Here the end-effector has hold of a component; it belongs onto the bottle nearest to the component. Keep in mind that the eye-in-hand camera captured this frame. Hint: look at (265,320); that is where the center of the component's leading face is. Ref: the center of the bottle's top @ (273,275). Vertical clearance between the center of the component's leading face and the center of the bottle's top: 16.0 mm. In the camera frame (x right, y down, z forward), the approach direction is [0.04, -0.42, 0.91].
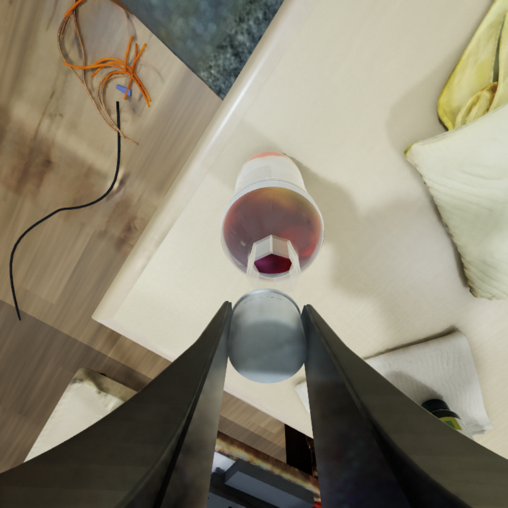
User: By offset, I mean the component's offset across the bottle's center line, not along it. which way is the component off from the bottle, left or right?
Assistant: left
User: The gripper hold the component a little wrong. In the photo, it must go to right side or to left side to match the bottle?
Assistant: Right side
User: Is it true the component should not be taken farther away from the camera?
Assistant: Yes
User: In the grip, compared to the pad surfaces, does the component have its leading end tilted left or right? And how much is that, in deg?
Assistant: 0°
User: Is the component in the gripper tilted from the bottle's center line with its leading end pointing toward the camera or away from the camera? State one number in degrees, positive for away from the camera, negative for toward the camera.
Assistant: +6
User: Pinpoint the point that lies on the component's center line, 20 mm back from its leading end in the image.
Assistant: (266,347)
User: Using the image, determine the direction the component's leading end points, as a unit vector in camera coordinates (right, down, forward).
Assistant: [0.02, -0.33, 0.94]
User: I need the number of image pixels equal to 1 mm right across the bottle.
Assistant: 2.1
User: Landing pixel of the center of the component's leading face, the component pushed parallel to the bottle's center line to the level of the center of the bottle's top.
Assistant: (266,300)
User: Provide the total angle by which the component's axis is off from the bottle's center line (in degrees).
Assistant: 6°
